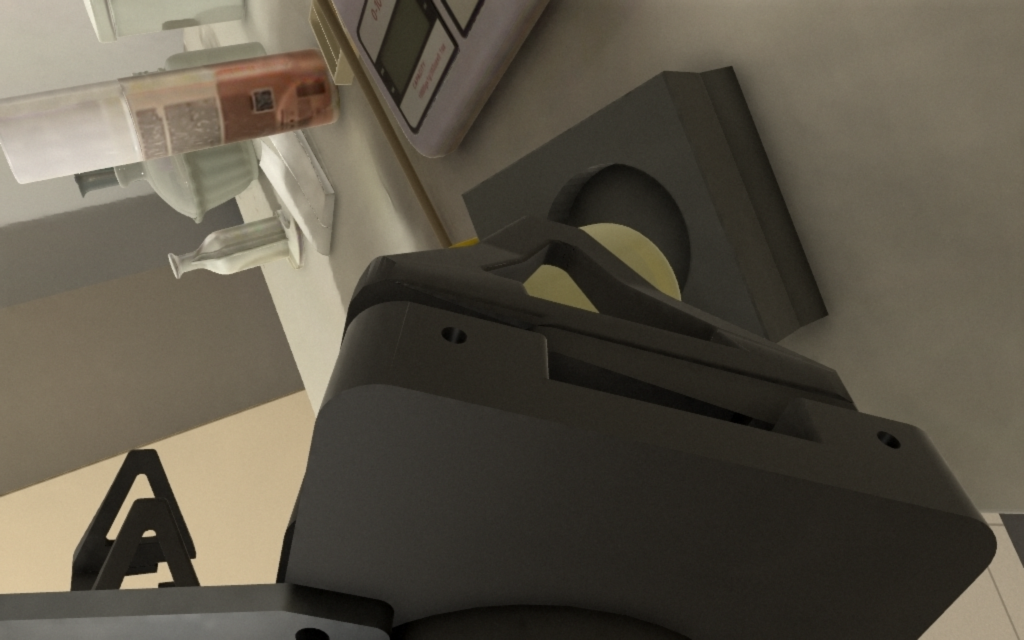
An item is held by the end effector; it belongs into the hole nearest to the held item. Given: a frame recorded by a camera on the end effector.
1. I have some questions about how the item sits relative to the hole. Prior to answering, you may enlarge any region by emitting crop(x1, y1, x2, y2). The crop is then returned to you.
crop(380, 40, 840, 500)
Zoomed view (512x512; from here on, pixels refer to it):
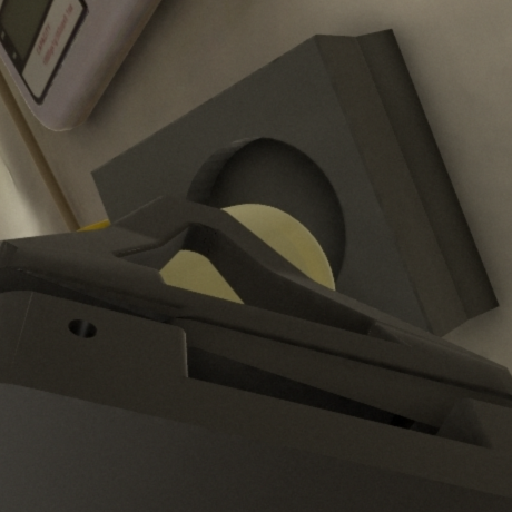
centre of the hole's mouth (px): (258, 233)
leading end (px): (263, 289)
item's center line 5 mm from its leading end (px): (250, 293)
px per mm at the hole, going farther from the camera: 3.6
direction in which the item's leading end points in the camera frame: [0.67, -0.23, 0.70]
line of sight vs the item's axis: 37 degrees
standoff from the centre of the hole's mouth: 6.0 mm
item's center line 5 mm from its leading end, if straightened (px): (251, 293)
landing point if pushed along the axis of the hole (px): (276, 284)
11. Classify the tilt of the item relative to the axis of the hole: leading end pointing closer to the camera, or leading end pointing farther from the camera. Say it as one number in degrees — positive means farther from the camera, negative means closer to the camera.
-4
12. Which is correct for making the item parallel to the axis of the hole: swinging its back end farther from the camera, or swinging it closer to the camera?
closer
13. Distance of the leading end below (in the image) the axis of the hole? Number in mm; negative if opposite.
12.6
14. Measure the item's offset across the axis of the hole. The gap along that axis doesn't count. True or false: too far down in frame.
True
